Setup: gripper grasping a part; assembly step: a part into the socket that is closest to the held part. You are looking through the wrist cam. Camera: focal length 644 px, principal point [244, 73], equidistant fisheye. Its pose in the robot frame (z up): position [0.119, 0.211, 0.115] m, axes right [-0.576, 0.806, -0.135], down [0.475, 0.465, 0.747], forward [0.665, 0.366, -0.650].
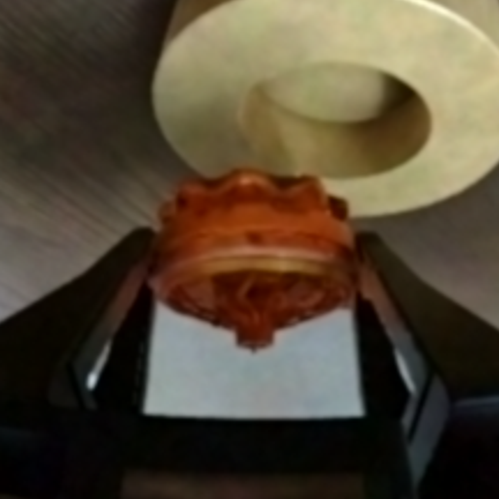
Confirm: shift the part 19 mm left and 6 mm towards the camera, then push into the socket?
Not yet. That move goes the wrong way. Tilt the part's tail end 8° left and 3° towards the camera, pivoting on its leading end. Shift the part 19 mm right and 6 mm towards the camera. Then guide it straight in.
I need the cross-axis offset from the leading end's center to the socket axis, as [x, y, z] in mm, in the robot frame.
[-16.0, 12.2, 0.0]
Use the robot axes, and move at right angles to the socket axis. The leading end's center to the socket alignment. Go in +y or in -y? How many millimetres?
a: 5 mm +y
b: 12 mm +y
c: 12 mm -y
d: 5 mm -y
b
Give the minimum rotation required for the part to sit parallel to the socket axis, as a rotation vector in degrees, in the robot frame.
[8, 2, 0]
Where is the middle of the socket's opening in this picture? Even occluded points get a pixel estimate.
[335, 127]
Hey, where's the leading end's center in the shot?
[253, 213]
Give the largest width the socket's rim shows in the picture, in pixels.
194
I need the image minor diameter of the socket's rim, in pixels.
117
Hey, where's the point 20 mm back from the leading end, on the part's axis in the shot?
[254, 285]
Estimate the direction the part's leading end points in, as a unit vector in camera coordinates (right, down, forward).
[0.00, -0.79, 0.61]
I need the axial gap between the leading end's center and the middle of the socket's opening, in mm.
26
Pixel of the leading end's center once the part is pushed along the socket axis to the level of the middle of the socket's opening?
[265, 132]
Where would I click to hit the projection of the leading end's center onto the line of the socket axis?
[329, 210]
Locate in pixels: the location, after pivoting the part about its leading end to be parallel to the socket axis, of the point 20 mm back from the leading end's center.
[243, 283]
